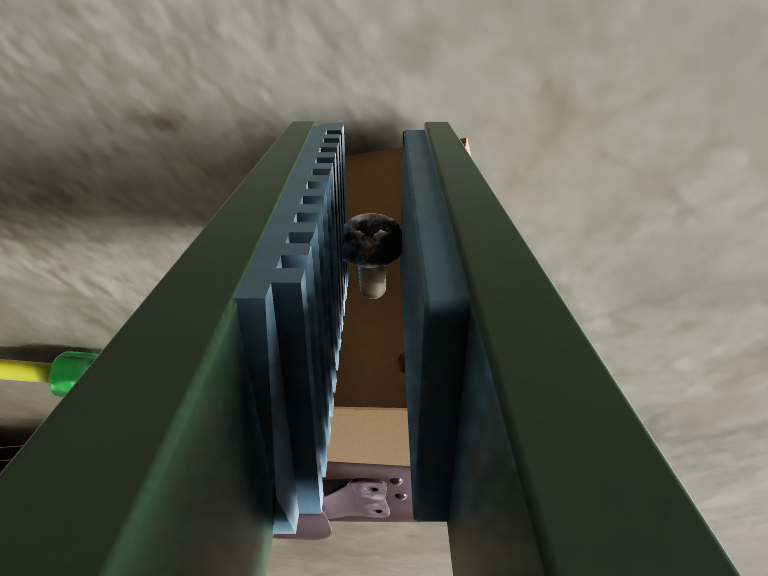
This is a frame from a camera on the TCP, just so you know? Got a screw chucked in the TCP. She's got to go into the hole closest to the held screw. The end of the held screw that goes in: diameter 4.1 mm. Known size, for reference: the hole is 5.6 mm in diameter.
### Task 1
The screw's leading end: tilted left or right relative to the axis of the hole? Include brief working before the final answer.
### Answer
Leading end at (373, 290)
10 mm back along its center line: (370, 245)
If it were straight, that would be at (352, 247)
The difference has a component of 17.5 px right
At about 6.85 px/mm, that's 17.5 / 6.85 = 2.6 mm
Its back end leans asin(2.6 / 10) = 15° that way, so its leading end points left
Answer: Left
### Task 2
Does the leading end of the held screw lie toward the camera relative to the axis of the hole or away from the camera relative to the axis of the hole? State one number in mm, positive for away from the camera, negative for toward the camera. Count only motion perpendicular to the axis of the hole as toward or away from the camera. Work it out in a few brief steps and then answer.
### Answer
Leading end at (373, 290), hole at (410, 361)
Gap along the axis ≈ 24.0 mm
Pushed straight in, it lands at (411, 368)
Its miss has a component of 6.5 px toward the camera
Scale that way ≈ 4.27 px/mm
Offset = 6.5 / 4.27 = 1.5 mm
Answer: -1.5
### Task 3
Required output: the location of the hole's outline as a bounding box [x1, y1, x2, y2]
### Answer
[396, 349, 424, 373]
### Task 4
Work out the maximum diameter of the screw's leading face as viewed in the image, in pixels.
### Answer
26 px
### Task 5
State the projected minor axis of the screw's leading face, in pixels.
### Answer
20 px
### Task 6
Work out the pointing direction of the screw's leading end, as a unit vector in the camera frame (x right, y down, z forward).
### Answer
[0.02, 0.66, 0.75]
